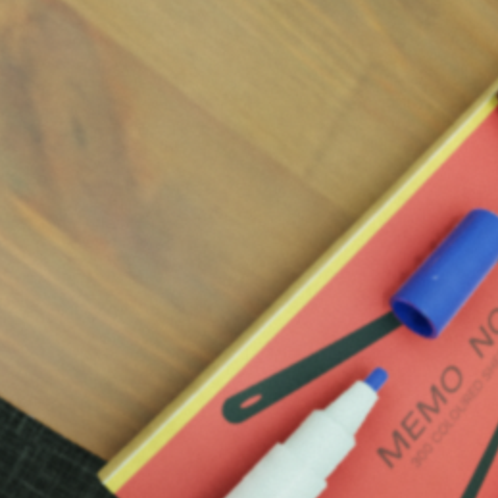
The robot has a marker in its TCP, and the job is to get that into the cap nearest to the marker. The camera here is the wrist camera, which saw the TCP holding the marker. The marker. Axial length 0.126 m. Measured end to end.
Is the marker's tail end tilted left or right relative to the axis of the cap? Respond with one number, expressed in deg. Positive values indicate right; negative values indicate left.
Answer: 1
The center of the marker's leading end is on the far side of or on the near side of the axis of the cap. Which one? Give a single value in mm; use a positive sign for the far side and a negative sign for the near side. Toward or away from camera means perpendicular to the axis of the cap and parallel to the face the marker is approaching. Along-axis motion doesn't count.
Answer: -1.8
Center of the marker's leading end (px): (383, 370)
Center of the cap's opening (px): (412, 318)
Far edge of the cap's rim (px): (406, 325)
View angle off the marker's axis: 73°
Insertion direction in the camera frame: [0.63, -0.59, 0.50]
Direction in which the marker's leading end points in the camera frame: [0.62, -0.59, 0.51]
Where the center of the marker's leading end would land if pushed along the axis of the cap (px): (424, 324)
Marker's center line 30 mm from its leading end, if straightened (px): (297, 465)
